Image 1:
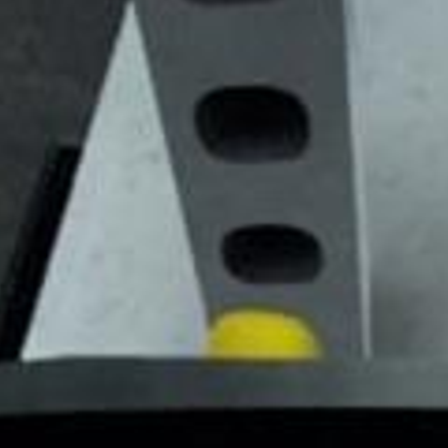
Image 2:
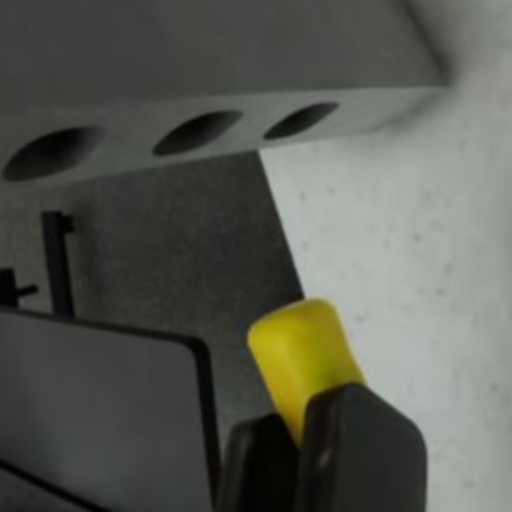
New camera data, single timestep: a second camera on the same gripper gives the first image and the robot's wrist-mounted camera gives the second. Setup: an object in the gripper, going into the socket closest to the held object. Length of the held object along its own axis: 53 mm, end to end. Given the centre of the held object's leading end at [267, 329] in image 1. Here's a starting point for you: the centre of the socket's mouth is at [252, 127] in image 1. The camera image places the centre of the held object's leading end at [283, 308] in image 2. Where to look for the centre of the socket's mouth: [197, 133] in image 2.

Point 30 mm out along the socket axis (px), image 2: [272, 299]
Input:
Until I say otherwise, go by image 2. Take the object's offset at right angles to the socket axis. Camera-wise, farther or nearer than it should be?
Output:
Nearer
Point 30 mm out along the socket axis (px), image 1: [242, 324]
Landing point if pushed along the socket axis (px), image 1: [275, 115]
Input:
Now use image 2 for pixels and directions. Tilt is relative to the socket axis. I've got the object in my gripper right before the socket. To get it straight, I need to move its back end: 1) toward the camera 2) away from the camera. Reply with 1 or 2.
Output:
1
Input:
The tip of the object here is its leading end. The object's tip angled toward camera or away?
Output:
toward
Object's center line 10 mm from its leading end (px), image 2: [309, 367]
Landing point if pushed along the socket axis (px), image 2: [200, 125]
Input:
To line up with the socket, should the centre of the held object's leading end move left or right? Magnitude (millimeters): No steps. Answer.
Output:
Left, 0.9 mm
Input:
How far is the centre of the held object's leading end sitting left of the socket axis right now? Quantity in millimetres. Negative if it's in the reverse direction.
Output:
-0.9
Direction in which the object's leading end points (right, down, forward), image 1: [0.10, -0.92, 0.38]
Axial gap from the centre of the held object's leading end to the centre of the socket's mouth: 32.0 mm
